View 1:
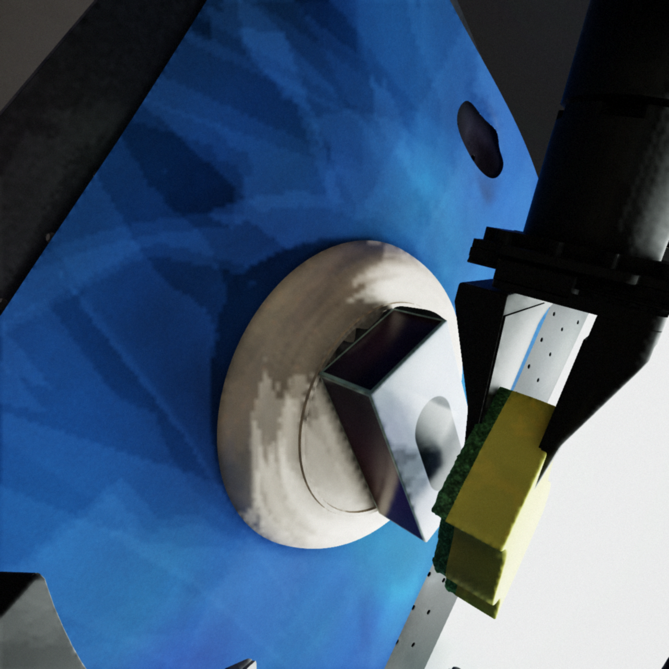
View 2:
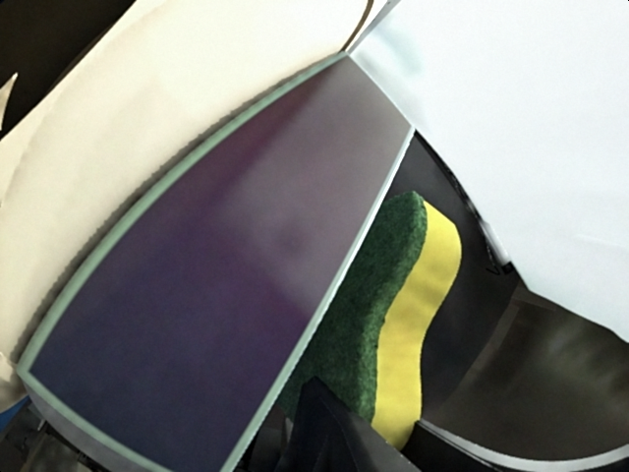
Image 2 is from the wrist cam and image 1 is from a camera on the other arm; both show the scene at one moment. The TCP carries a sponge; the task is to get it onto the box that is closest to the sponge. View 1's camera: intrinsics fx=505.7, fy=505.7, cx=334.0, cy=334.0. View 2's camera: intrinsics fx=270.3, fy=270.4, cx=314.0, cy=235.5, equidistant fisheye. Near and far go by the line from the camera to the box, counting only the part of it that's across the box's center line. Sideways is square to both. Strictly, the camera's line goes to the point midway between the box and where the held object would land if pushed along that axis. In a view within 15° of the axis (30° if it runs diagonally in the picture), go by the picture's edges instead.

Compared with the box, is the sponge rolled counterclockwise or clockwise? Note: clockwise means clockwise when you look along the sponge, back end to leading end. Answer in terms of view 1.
Counterclockwise

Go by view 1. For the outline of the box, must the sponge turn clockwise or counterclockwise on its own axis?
Clockwise

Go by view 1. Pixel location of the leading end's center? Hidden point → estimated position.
(466, 491)

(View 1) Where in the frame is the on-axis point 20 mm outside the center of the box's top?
(468, 451)

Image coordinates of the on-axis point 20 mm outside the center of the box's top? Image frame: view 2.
(338, 304)

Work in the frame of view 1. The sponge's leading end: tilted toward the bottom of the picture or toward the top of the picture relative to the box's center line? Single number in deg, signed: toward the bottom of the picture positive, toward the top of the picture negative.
0

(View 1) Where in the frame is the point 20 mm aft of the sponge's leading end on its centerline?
(507, 511)

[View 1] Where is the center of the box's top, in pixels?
(436, 438)

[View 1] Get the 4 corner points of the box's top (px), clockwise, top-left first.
(370, 394), (449, 319), (484, 469), (426, 544)

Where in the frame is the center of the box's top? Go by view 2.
(295, 268)

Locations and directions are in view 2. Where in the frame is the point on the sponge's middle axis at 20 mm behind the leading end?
(368, 326)

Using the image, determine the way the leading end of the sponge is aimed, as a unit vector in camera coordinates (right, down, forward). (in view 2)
[-0.85, -0.44, -0.28]

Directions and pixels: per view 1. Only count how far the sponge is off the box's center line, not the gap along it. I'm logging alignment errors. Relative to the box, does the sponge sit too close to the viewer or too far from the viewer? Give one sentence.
It sits too close to the viewer.

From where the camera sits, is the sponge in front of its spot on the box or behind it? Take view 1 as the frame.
in front

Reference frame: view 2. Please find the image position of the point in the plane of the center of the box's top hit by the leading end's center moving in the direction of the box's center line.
(276, 266)

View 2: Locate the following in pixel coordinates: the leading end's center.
(331, 311)

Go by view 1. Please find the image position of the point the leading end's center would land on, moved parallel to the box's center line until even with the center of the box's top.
(418, 467)

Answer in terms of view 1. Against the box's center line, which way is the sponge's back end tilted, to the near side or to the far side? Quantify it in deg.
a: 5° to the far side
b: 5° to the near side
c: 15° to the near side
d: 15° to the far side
d

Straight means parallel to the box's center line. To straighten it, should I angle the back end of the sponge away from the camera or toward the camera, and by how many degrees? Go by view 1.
Toward the camera, 15 degrees
